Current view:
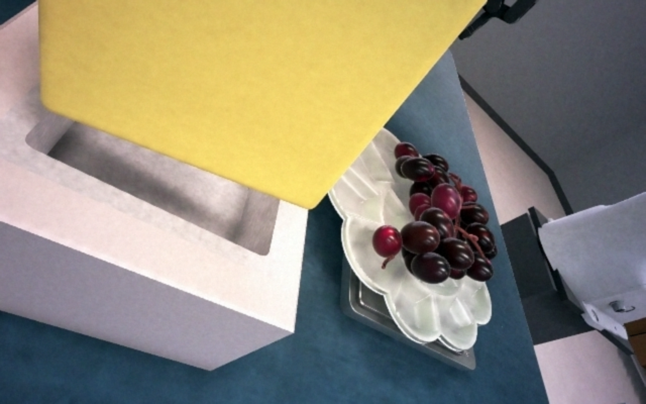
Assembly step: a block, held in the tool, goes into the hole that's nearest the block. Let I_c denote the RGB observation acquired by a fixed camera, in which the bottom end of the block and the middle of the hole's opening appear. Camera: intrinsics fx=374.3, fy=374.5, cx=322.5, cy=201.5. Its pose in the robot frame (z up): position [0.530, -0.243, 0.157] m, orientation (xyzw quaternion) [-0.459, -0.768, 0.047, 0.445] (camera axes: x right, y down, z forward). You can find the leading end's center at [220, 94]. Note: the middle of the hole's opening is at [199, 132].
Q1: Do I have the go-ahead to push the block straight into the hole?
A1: Not yet. Tilt the block's rear end 10 deg right, pivoting on its leading end. Roll it 2 deg clockwise, as seen from its rear end. Shift the block 1.5 mm right and 3.4 mm farther from the camera. Then push it straight in.

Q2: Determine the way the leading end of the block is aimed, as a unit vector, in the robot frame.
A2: [0.00, 0.17, -0.99]

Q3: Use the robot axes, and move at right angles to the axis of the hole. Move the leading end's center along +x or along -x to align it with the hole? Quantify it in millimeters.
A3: 3.4 mm -x

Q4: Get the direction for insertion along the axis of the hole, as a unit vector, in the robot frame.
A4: [0.00, 0.00, -1.00]

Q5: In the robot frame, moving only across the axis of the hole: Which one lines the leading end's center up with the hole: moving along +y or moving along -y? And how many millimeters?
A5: 1.4 mm +y

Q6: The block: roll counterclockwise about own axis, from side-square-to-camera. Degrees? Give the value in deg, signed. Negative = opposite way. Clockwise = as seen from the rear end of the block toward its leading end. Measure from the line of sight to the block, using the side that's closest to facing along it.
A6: 2

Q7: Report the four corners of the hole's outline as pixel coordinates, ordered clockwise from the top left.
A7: [136, 17], [294, 126], [269, 260], [19, 142]

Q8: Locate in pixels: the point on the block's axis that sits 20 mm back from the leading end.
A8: [243, 41]

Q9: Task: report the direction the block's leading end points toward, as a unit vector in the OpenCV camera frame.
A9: [-0.50, 0.57, 0.65]

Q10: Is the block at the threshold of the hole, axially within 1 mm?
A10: No

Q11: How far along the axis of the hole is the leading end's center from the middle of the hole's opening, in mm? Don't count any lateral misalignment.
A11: 21.7 mm

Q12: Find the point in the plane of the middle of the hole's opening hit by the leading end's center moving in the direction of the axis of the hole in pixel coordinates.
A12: [191, 134]

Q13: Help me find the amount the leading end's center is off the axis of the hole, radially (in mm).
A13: 3.7
